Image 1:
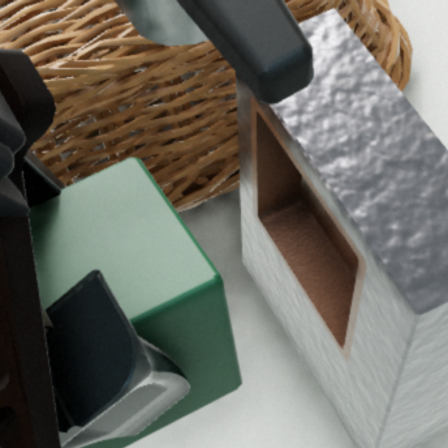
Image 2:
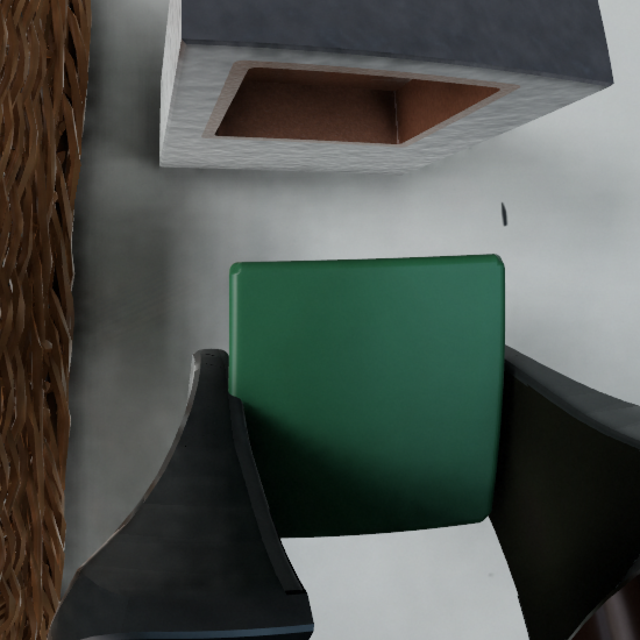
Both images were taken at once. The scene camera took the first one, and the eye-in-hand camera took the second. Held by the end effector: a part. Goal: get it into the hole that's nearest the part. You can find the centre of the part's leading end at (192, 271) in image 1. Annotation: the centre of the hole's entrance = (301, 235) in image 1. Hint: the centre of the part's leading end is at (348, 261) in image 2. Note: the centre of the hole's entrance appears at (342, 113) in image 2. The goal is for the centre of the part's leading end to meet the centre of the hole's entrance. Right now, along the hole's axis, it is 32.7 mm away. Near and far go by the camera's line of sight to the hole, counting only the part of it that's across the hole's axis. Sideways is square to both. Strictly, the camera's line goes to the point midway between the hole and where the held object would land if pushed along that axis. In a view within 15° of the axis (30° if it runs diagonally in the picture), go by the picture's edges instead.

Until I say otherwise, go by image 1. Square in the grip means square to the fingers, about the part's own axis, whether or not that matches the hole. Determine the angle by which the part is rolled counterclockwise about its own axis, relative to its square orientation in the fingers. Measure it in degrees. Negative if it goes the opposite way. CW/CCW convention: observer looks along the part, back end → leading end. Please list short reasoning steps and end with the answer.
Across its leading end, its midline runs from (152, 213) to (235, 337)
Square in the fingers, that would run from (150, 203) to (237, 345)
So it's rolled about 10° counterclockwise
Answer: 10
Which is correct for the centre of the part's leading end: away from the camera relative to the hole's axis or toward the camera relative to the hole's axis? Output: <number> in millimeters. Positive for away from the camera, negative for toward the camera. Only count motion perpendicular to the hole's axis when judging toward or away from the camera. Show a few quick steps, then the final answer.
Image 1: leading end at (192, 271), hole at (301, 235)
Image 2: leading end at (348, 261), hole at (342, 113)
Let g be the gap along the axis, d the offset away from image 1's camera, and s the offset downward in image 1
s ≈ -3.5 mm
In image 1 it looks 30.3 mm out along the axis: 0.96 g + 0.28 d = 30.3
In image 2 it looks 0.5 mm across the axis (right is positive): -0.74 d + 0.68 s = 0.5
Solving: g = 32.7 mm, d = -3.9 mm
Answer: -3.9
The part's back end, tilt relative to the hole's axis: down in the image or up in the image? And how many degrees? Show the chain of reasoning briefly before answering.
Leading end at (192, 271)
20 mm back along its center line: (125, 304)
If it were straight, that would be at (124, 302)
The difference has a component of 2.0 px down in the image
At about 3.78 px/mm, that's 2.0 / 3.78 = 0.5 mm
Its back end leans asin(0.5 / 20) = 1° that way, so its leading end points up in the image
Answer: down, 1°
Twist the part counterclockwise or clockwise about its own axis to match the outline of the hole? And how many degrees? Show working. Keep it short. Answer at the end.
Across its leading end, its midline runs from (152, 213) to (235, 337)
Matched to the hole, that would run from (150, 204) to (236, 344)
So it's rolled about 9° counterclockwise
Answer: clockwise, 9°
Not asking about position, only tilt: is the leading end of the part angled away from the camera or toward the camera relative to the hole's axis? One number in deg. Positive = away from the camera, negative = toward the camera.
1
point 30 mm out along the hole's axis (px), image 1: (204, 280)
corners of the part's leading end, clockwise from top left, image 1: (136, 151), (224, 277), (245, 387), (167, 266)
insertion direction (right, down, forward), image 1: [0.90, -0.41, 0.12]
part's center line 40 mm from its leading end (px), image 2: (344, 450)
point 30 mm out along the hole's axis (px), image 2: (345, 249)
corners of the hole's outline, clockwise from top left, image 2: (249, 66), (503, 88), (399, 144), (213, 135)
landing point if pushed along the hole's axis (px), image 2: (344, 107)
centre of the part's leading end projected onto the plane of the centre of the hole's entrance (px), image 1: (299, 221)
